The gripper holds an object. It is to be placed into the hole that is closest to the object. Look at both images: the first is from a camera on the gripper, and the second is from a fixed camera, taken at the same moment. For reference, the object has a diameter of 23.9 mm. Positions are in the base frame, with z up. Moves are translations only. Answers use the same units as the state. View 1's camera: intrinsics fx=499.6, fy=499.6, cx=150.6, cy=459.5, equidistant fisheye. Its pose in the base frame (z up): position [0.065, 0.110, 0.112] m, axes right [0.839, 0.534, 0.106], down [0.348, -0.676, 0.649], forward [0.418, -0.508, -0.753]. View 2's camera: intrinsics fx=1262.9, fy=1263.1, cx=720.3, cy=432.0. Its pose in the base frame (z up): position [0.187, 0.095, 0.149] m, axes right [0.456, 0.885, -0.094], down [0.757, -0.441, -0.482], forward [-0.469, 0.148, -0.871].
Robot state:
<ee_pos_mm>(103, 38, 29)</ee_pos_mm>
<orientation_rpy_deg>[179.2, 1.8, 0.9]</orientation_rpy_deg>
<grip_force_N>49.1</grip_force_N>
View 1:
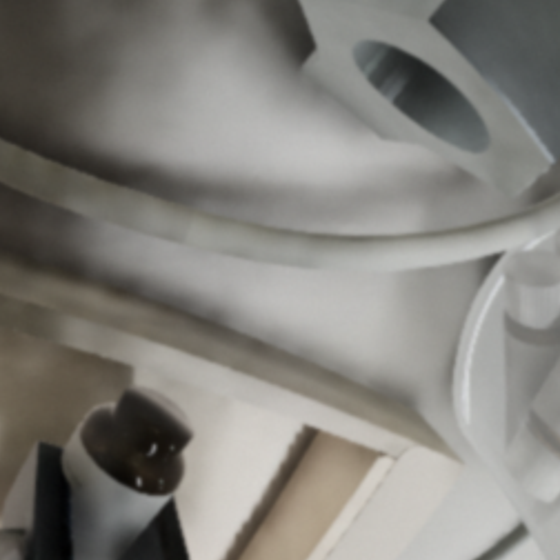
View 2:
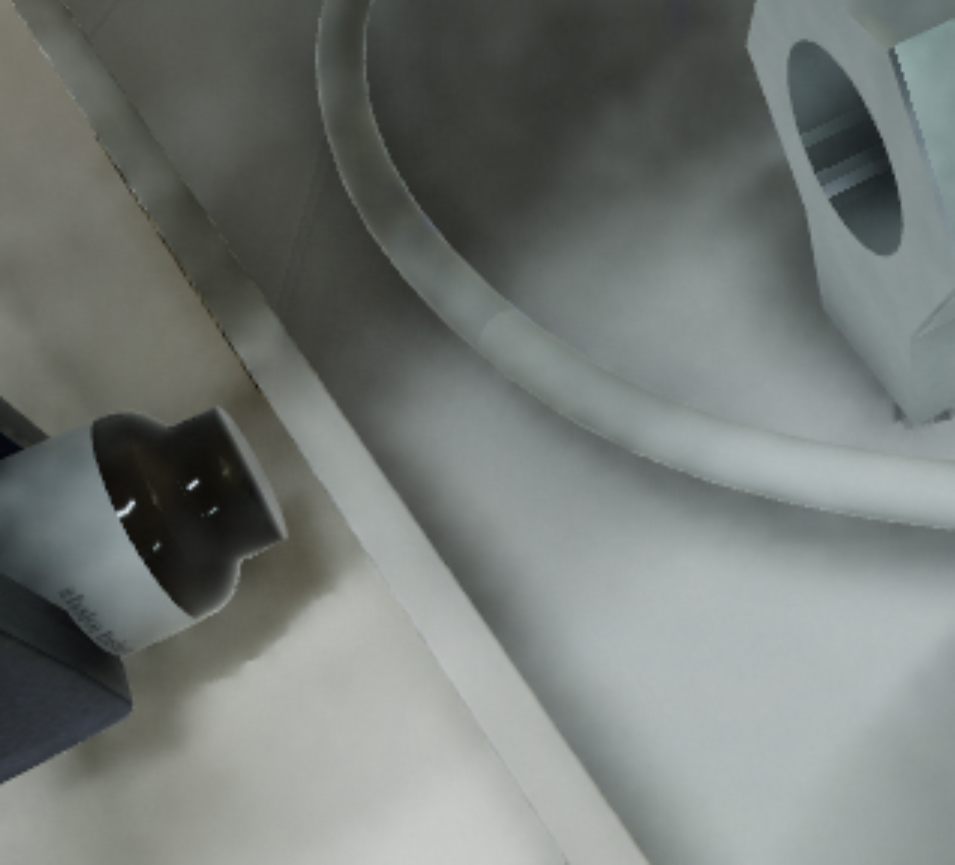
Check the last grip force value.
49.1 N
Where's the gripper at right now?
(103, 38, 29)
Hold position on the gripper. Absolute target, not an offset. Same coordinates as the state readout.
(103, 38, 29)
